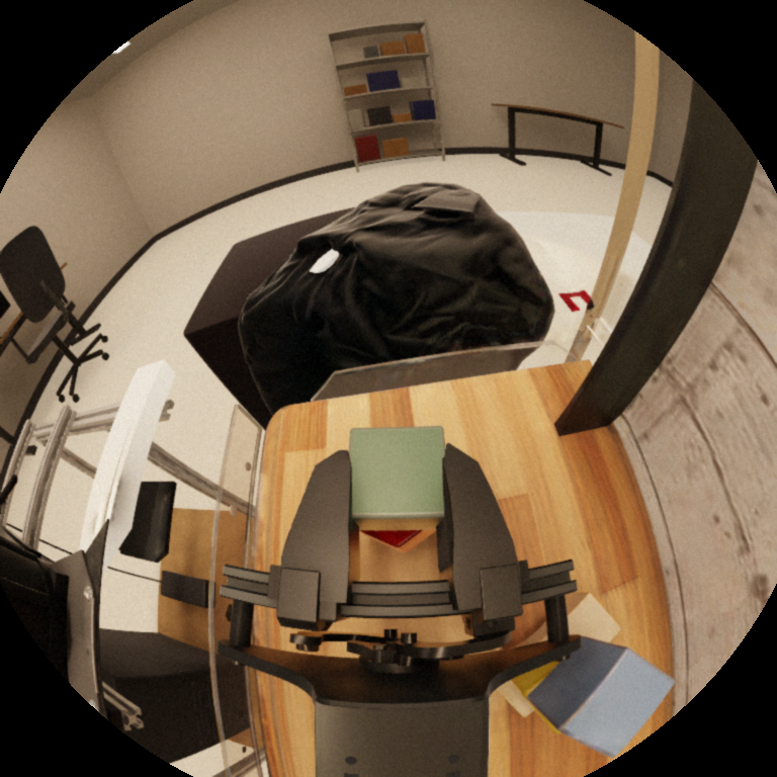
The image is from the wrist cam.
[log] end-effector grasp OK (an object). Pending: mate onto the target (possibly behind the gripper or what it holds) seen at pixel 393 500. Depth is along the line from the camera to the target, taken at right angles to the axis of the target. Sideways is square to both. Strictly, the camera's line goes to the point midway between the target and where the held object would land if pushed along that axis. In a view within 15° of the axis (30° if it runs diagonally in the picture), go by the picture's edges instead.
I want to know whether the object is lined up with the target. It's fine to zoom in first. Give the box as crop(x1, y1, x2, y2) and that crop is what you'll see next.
crop(290, 440, 510, 660)
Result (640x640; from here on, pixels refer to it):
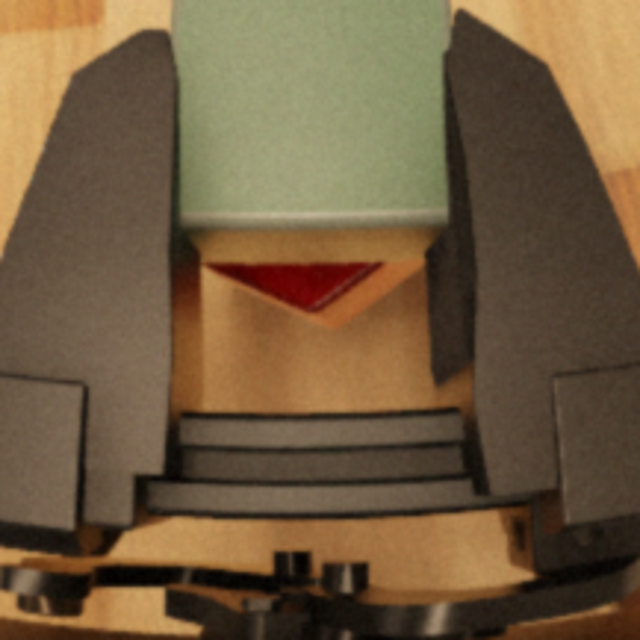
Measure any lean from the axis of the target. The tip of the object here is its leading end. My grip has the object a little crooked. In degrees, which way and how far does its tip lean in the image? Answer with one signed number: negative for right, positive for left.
4°
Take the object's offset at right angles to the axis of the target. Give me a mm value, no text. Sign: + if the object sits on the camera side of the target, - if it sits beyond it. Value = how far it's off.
5
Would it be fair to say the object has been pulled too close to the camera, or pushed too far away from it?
pulled
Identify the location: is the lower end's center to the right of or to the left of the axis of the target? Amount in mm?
Right, 3 mm
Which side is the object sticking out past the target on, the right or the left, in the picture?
right
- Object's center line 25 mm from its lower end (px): (307, 95)
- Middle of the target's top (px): (299, 174)
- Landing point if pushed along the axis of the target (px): (330, 191)
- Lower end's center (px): (314, 155)
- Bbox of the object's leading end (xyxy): [196, 48, 434, 264]
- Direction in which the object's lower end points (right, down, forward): [0.06, 0.56, 0.82]
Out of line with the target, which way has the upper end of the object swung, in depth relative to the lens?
Toward the lens
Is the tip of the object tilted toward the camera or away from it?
away
